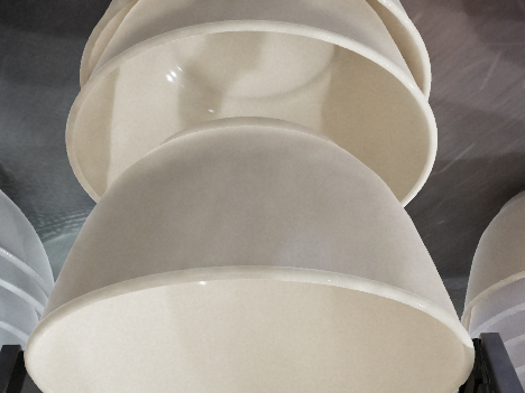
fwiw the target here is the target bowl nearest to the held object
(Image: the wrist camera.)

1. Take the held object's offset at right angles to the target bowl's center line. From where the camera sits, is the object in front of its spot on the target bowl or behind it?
in front
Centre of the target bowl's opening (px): (250, 163)
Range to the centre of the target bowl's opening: 20.5 cm
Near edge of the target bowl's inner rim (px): (252, 31)
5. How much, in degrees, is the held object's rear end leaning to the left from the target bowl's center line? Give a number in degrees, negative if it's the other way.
-1.0
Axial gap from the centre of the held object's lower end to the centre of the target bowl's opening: 10.4 mm
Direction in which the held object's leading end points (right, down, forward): [0.00, -0.88, 0.48]
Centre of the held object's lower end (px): (247, 183)
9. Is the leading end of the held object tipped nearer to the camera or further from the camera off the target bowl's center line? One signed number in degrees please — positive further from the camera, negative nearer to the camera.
-0.9
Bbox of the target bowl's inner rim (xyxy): [73, 31, 430, 252]
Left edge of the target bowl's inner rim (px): (75, 160)
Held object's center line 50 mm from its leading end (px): (248, 380)
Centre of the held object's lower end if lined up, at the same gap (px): (249, 197)
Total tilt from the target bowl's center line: 1.3°
